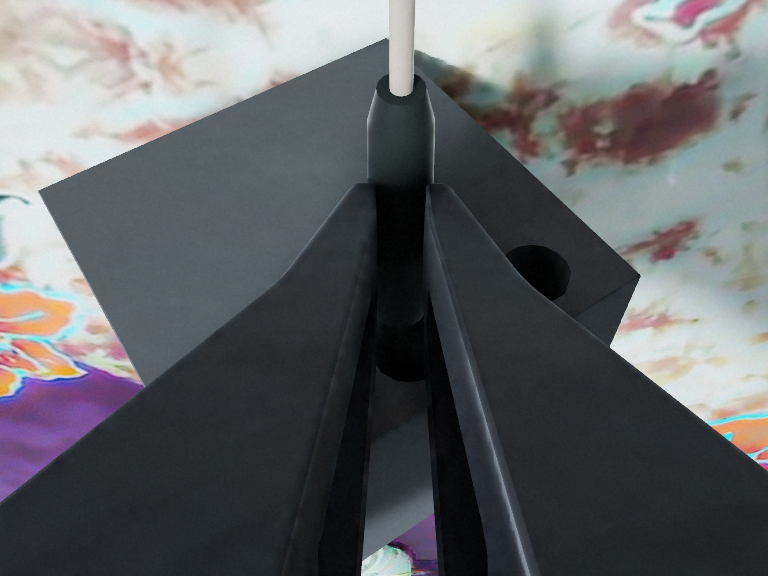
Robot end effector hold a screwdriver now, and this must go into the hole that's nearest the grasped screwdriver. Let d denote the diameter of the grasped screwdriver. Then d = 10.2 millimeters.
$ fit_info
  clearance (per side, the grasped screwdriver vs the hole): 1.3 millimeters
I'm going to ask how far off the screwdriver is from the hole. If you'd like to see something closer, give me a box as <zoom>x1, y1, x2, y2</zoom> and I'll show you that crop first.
<zoom>250, 180, 580, 510</zoom>
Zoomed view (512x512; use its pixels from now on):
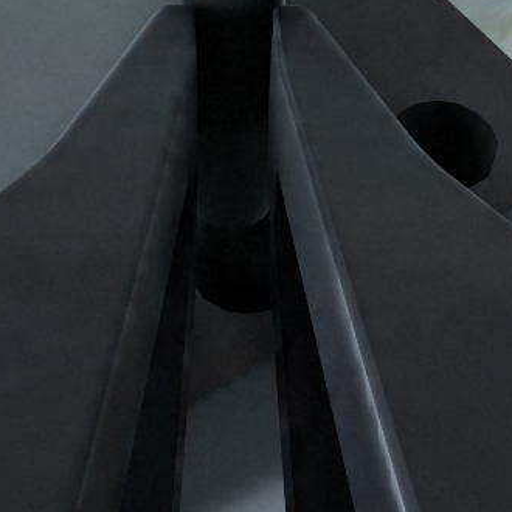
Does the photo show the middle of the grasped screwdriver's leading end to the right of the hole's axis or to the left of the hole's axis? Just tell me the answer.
Left
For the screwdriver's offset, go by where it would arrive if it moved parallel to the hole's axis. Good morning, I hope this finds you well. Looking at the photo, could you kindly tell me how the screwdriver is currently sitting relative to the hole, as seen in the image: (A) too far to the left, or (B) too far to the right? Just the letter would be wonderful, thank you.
A
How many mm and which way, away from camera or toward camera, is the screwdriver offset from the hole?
6.3 mm away from the camera.
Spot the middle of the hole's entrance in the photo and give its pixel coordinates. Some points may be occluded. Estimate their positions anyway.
(246, 260)
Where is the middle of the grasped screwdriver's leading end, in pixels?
(231, 201)
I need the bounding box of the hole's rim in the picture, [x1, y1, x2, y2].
[186, 210, 306, 314]
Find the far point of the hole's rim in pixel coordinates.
(246, 210)
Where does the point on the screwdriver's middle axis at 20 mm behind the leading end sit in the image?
(232, 90)
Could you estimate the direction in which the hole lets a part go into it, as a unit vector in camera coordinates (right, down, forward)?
[0.02, 0.57, 0.82]
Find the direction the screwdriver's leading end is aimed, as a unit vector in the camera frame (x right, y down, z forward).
[0.01, 0.56, 0.83]
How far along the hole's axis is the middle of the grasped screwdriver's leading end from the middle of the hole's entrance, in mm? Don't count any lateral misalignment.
2.2 mm
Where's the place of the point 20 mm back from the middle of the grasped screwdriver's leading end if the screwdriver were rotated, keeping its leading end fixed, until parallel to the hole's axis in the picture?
(230, 87)
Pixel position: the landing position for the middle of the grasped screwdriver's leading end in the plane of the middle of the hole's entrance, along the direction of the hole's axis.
(231, 212)
